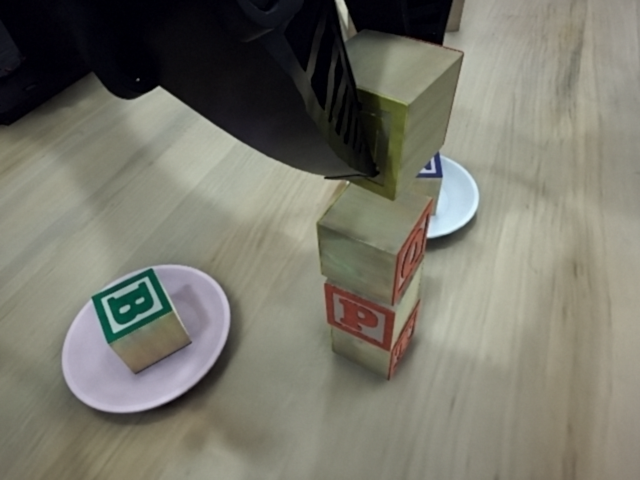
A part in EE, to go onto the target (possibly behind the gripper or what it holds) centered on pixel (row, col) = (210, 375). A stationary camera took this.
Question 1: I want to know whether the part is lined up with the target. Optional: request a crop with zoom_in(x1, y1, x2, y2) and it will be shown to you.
zoom_in(190, 0, 490, 300)
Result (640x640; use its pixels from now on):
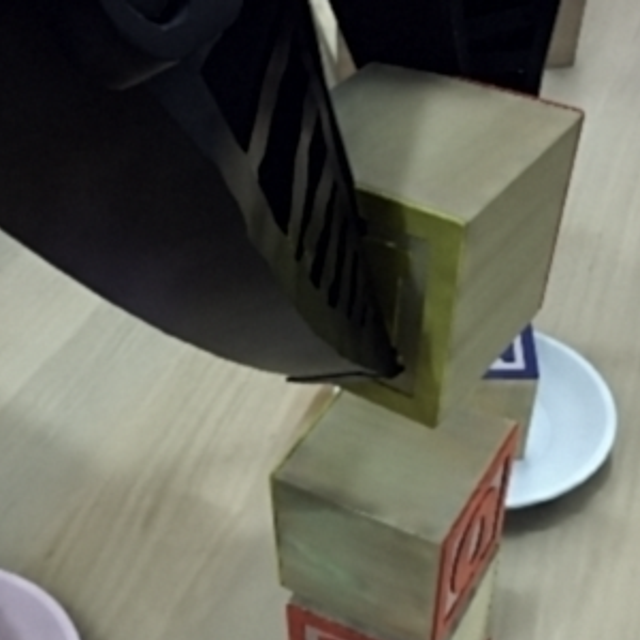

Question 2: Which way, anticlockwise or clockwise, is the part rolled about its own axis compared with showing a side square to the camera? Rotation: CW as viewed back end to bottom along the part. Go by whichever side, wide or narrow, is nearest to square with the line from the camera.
clockwise

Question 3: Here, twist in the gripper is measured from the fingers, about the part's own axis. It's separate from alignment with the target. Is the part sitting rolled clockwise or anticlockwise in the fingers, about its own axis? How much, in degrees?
clockwise, 7°

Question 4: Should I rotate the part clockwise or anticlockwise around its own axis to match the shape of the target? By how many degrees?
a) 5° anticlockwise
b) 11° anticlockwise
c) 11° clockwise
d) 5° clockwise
a

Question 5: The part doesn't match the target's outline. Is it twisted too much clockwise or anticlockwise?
clockwise

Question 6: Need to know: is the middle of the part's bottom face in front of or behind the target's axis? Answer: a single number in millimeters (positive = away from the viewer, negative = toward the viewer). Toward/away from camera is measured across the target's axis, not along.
+0.3

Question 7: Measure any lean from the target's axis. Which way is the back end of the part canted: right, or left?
It's canted right.

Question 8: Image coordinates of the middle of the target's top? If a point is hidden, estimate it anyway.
(396, 448)

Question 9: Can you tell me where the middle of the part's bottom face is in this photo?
(398, 330)

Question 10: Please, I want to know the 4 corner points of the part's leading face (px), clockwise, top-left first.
(251, 349), (368, 248), (541, 311), (435, 431)

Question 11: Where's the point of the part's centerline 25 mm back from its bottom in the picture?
(413, 160)

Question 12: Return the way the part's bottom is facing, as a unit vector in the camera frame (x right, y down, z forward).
[0.03, 0.66, 0.75]

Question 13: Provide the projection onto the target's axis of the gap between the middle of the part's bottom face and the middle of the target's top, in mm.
22.9 mm

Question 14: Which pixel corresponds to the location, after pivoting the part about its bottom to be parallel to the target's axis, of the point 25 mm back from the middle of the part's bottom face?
(406, 160)

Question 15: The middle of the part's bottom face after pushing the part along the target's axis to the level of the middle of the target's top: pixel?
(393, 447)
